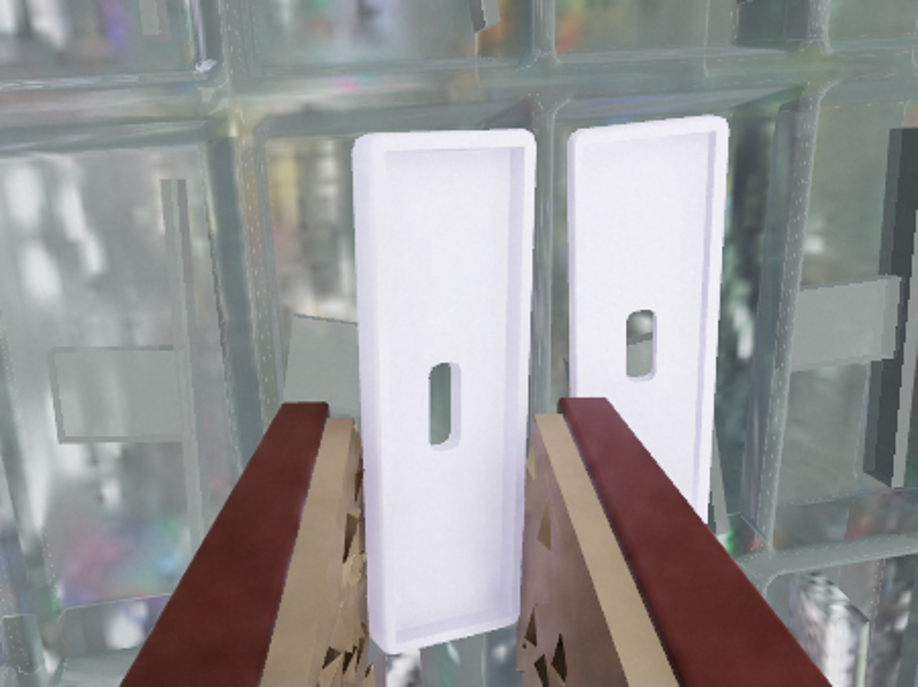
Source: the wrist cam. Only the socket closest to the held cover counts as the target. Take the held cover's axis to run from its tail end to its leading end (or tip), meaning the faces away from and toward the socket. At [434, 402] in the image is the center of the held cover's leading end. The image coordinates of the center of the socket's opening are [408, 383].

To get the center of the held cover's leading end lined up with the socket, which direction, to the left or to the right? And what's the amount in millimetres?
0.3 mm right
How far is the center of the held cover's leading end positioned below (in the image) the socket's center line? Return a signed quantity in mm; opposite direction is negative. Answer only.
-0.5
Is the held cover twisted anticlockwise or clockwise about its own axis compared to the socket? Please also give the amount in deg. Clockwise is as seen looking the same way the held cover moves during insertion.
1.4° clockwise
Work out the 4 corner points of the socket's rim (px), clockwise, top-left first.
[252, 114], [533, 99], [530, 592], [300, 626]
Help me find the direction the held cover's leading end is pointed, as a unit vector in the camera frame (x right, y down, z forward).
[-0.39, -0.32, 0.86]
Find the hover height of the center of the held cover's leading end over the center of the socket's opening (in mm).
8.9
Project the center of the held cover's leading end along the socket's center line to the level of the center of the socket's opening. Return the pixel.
[404, 377]
